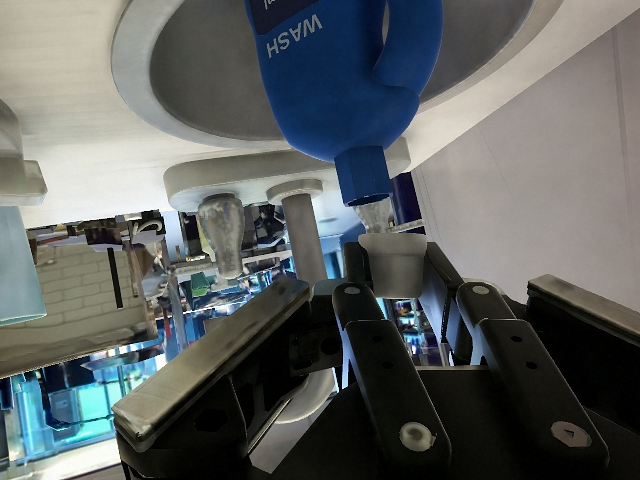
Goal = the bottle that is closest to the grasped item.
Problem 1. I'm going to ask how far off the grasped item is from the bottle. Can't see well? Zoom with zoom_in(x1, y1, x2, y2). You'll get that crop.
zoom_in(270, 120, 460, 310)
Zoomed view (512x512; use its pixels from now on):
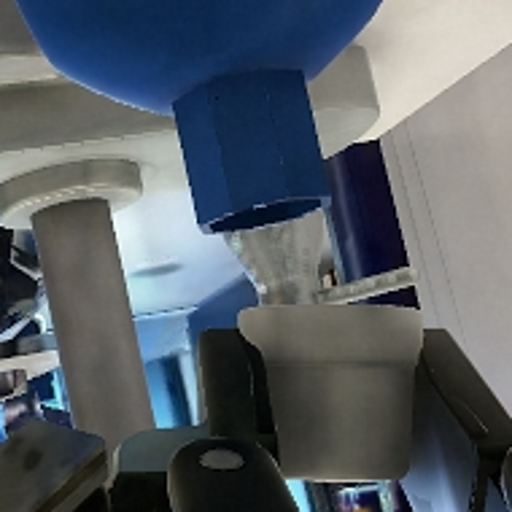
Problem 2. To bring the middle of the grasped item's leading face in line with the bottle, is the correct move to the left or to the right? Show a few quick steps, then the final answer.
Leading end at (329, 311), bottle at (266, 216)
Gap along the axis ≈ 15.2 mm
Pushed straight on, it lands at (305, 206)
Its miss has a component of 40.3 px to the right
Scale that way ≈ 7.15 px/mm
Offset = 40.3 / 7.15 = 5.6 mm
Final answer: left
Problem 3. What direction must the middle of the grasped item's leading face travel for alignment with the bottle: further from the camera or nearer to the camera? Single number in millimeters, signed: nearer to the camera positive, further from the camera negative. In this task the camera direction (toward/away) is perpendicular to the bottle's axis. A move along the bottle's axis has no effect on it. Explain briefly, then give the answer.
Leading end at (329, 311), bottle at (266, 216)
Gap along the axis ≈ 15.2 mm
Pushed straight on, it lands at (305, 206)
Its miss has a component of 0.2 px nearer to the camera
Scale that way ≈ 1.25 px/mm
Offset = 0.2 / 1.25 = 0.2 mm
Final answer: -0.2
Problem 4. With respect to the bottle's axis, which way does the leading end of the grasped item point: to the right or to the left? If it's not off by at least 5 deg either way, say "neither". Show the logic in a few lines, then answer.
Leading end at (329, 311)
20 mm back along its center line: (329, 455)
If it were straight, that would be at (362, 452)
The difference has a component of 33.2 px to the left
At about 7.33 px/mm, that's 33.2 / 7.33 = 4.5 mm
Its tail end leans asin(4.5 / 20) = 13° that way, so its leading end points to the right
Final answer: right
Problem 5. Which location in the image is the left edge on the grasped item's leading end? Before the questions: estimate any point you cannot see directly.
(238, 311)
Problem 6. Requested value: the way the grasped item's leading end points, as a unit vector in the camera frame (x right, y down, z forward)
[0.01, -1.00, 0.07]
